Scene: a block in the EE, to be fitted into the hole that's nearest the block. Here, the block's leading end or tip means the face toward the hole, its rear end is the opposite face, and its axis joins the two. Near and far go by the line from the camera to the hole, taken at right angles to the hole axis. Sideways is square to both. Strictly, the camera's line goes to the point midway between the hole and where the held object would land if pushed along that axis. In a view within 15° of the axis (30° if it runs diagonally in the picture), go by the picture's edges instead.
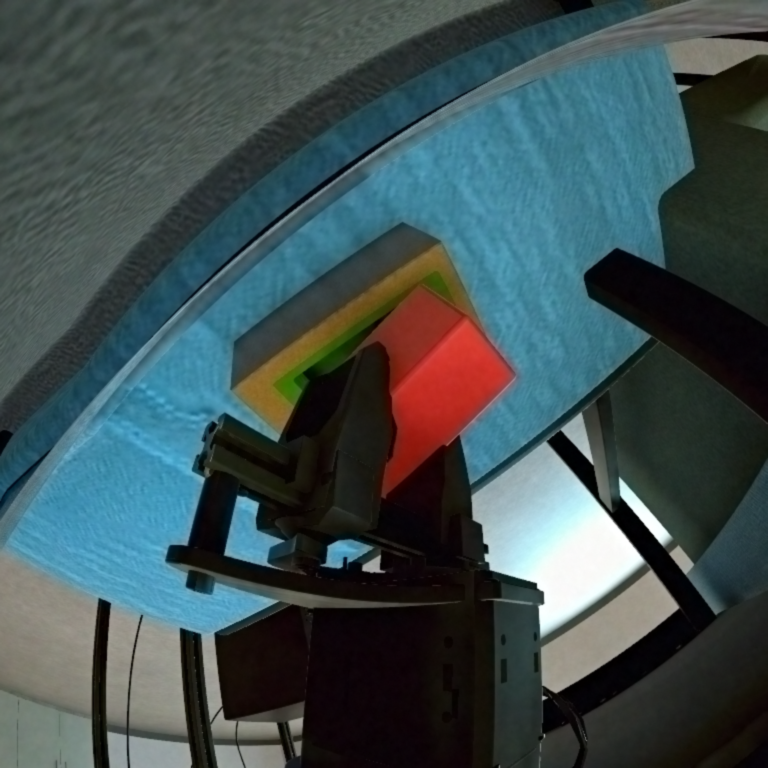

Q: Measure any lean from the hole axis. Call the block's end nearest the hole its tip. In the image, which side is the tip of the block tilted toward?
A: Left

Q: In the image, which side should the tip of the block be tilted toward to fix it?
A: Right

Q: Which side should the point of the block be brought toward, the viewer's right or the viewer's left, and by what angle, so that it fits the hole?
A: The viewer's right, 2°

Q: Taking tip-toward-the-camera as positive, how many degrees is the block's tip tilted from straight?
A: -2 degrees

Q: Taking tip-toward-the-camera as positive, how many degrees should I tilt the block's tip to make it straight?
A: 2 degrees

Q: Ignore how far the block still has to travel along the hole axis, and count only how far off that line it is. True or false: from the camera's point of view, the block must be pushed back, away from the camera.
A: True

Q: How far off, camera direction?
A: 7.2 mm too close to the camera.

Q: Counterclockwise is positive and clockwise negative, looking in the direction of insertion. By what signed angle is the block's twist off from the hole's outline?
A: +12°

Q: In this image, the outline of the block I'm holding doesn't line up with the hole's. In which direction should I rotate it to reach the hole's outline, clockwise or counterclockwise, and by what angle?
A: Clockwise, 12°.

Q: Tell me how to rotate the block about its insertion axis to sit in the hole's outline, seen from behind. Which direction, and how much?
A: Clockwise, 12 degrees
